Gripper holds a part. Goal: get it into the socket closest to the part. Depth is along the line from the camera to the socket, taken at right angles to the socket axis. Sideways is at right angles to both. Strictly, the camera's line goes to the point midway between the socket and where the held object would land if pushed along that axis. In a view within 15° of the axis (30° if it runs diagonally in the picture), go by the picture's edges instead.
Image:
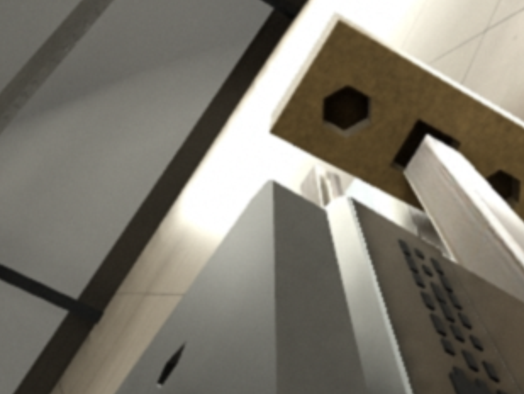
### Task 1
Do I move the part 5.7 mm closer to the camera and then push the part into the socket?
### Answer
Yes. It's already straight, so go ahead.
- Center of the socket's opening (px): (425, 154)
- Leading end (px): (432, 163)
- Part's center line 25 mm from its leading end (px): (443, 178)
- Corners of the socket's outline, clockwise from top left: (418, 118), (461, 142), (433, 189), (389, 165)
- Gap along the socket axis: 1.8 mm
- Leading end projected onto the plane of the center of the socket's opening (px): (432, 162)
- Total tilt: 2°
